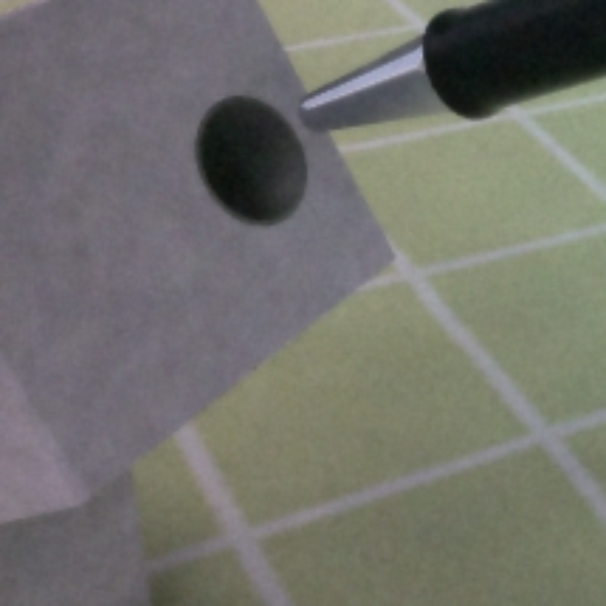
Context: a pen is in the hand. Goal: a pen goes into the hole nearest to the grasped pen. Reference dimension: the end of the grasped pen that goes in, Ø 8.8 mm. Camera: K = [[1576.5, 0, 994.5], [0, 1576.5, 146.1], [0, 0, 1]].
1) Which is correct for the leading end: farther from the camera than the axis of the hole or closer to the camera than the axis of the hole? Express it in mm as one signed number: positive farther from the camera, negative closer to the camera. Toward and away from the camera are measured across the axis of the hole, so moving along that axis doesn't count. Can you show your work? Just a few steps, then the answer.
Leading end at (311, 114), hole at (253, 161)
Gap along the axis ≈ 11.6 mm
Pushed straight in, it lands at (207, 148)
Its miss has a component of 38.1 px closer to the camera
Scale that way ≈ 9.57 px/mm
Offset = 38.1 / 9.57 = 4.0 mm
Answer: -4.0
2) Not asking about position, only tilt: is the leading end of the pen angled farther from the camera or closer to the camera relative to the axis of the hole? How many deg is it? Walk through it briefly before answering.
If it were straight, the pen would be seen about 46° from end-on
It's seen about 47° from end-on
Its rear end leans 47 - 46 = 1° farther from the camera, so its leading end points closer to the camera
Answer: 1 degree closer
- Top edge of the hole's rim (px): (230, 103)
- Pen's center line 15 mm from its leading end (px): (459, 67)
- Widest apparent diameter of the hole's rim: 123 px
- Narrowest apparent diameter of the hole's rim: 95 px
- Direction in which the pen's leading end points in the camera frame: [-0.91, 0.23, 0.36]
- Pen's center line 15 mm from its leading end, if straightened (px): (457, 66)
